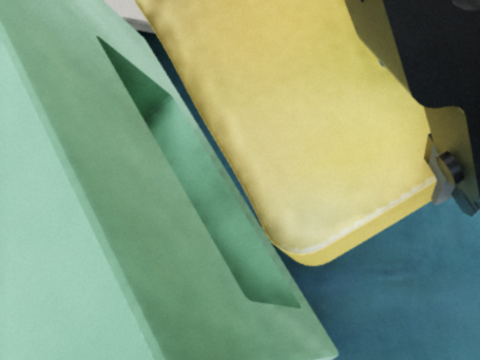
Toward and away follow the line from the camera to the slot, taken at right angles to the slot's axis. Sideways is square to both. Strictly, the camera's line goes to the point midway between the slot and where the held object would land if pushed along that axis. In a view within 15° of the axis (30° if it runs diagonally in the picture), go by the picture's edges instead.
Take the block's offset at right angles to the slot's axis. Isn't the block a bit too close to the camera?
Yes
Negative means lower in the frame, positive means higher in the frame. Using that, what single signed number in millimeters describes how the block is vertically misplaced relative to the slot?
+4 mm
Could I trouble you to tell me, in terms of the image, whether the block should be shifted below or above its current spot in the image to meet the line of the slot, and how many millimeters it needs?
Below, 4 mm
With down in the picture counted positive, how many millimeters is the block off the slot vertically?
-4 mm
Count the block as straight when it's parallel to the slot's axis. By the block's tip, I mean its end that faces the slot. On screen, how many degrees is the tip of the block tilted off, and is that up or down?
8°, up
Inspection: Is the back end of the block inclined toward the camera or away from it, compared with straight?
The back end is inclined 6° away from the camera.
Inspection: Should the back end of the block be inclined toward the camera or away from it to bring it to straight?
The back end should be inclined 6° toward the camera.
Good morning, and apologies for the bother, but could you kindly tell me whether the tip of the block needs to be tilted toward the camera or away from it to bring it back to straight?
Away
